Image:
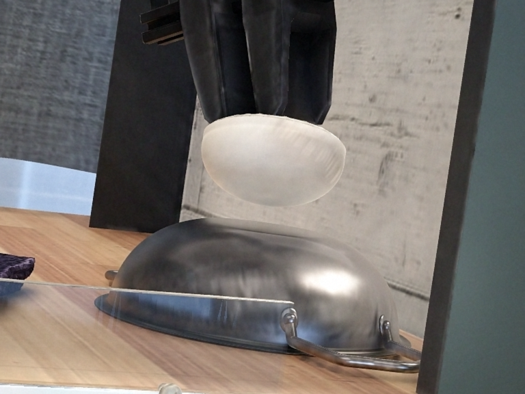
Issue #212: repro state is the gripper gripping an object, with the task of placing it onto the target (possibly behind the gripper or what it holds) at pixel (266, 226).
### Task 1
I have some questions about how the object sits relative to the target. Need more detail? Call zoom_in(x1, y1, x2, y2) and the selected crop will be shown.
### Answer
zoom_in(130, 40, 410, 320)
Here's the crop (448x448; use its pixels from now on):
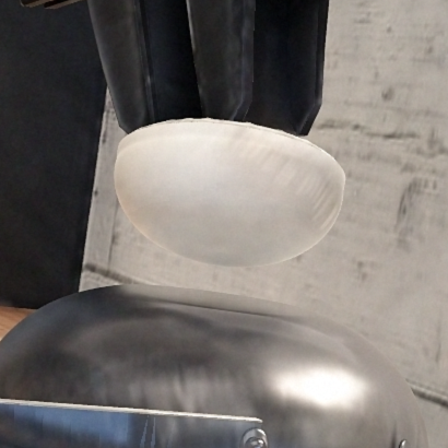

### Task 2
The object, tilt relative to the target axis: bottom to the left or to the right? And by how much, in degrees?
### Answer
1 degree left

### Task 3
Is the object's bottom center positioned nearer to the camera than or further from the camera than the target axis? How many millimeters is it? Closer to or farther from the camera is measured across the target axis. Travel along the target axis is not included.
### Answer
Can't tell exactly from this view: probably between 4.0 mm nearer and 7.0 mm further. I'd look again from closer, or from another side.

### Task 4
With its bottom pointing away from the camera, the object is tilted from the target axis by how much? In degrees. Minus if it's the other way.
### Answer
-19

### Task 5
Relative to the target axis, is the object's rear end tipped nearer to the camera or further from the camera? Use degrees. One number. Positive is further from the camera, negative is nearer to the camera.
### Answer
19
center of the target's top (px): (218, 298)
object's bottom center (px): (216, 254)
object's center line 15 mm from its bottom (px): (228, 181)
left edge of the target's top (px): (105, 282)
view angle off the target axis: 85 degrees
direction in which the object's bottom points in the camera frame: [-0.15, 0.95, -0.28]
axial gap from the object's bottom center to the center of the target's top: 8.2 mm
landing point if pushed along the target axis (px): (211, 296)
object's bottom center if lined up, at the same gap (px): (224, 255)
